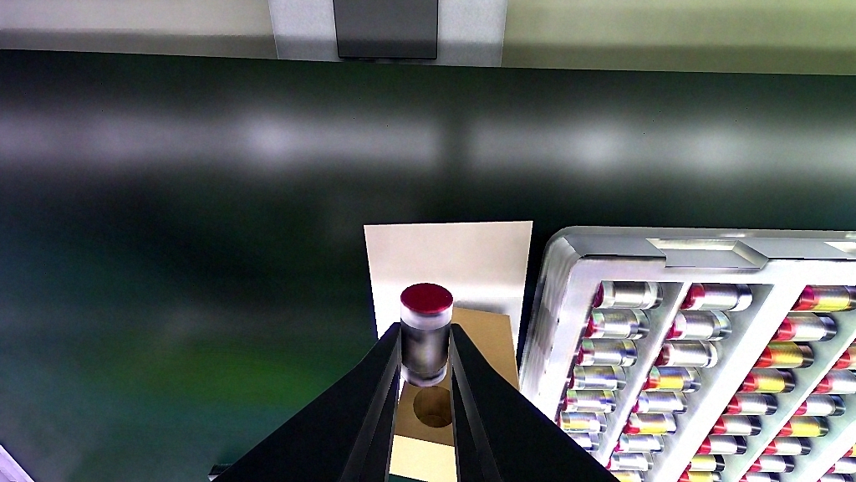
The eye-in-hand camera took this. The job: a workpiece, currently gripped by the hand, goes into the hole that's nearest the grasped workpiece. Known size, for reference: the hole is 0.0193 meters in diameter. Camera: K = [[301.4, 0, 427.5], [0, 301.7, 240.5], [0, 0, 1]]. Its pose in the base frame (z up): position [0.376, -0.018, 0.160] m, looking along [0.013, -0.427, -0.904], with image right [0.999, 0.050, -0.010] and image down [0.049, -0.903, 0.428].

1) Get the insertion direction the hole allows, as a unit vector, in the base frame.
[-0.01, -1.00, 0.00]

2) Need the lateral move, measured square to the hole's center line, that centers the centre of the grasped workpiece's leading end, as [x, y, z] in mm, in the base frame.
[6.6, -0.1, 0.1]

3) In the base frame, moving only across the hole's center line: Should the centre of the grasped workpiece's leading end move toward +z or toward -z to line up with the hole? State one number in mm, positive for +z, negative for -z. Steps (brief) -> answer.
Move to the right ≈ 6.6 mm, along [1.00, -0.01, 0.08]
Move away from the viewer ≈ 0.4 mm, along [0.08, 0.00, -1.00]
z: 6.6 × 0.08 + 0.4 × -1.0 = 0.1 mm
Final answer: 0.1

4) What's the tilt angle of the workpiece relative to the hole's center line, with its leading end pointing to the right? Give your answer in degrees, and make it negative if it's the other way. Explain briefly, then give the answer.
Leading end at (423, 368)
30 mm back along its center line: (426, 304)
If it were straight, that would be at (427, 307)
The difference has a component of 1.7 px to the left
At about 2.8 px/mm, that's 1.7 / 2.8 = 0.6 mm
Its back end leans asin(0.6 / 30) = 1° that way, so its leading end points to the right
Final answer: 1

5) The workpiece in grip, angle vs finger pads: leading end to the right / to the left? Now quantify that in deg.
Left, 2 degrees

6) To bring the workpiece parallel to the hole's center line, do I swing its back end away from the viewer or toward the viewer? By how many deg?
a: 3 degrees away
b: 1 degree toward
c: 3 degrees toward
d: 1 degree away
c

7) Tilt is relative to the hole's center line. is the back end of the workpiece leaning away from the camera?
yes
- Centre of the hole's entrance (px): (435, 405)
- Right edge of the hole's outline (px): (458, 408)
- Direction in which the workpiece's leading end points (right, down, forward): [-0.05, 0.92, 0.39]
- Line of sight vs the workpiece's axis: 44 degrees
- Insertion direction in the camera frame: [-0.06, 0.90, 0.43]
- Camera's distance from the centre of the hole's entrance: 14.7 cm
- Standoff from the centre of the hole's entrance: 21.2 mm
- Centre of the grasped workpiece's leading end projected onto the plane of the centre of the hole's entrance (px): (420, 404)
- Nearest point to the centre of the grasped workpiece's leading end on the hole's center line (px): (439, 369)
